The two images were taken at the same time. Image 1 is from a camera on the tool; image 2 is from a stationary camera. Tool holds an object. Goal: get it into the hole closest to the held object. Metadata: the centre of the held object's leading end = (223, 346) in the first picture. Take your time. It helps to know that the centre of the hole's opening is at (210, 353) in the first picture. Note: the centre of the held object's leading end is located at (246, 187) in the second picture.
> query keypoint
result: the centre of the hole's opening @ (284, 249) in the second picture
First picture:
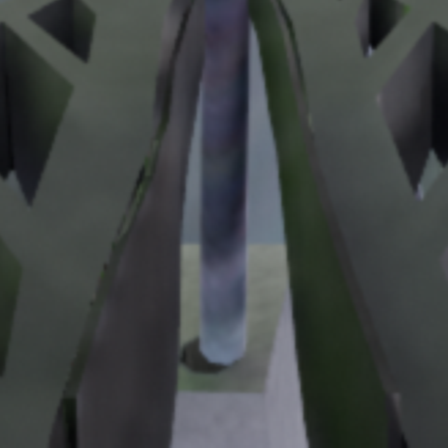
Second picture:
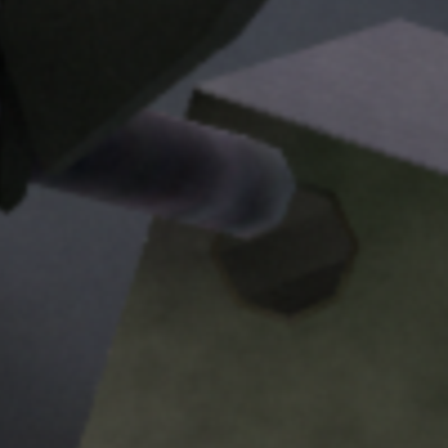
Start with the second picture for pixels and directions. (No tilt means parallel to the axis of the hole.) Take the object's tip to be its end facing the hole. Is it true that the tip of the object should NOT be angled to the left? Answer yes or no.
no
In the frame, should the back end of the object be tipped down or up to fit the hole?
down
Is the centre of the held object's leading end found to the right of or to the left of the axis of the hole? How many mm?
1.3 mm left
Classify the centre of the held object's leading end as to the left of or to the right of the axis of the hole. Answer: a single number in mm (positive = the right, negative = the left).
-1.3
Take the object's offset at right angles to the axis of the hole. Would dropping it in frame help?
Yes
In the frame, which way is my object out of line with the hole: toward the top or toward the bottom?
top
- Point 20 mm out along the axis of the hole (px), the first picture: (190, 171)
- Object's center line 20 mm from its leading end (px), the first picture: (224, 177)
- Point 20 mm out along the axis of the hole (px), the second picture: (183, 287)
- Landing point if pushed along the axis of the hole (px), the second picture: (259, 183)
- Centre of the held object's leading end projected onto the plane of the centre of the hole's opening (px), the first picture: (225, 370)
